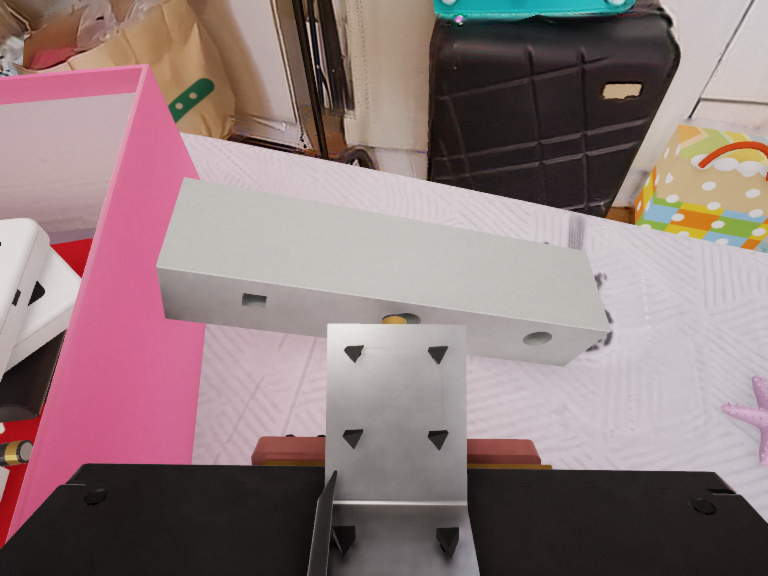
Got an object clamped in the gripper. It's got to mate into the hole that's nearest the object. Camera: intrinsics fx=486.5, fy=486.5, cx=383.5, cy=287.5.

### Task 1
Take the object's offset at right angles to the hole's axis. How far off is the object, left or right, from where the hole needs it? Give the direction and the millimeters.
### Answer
4.9 mm left

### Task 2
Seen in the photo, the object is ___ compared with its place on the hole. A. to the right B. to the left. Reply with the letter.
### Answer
B

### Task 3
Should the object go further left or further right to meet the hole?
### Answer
right

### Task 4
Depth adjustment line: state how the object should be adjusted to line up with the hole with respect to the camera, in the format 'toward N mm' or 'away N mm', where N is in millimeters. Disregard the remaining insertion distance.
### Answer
away 9.8 mm

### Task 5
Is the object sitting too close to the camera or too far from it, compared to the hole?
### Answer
Too close
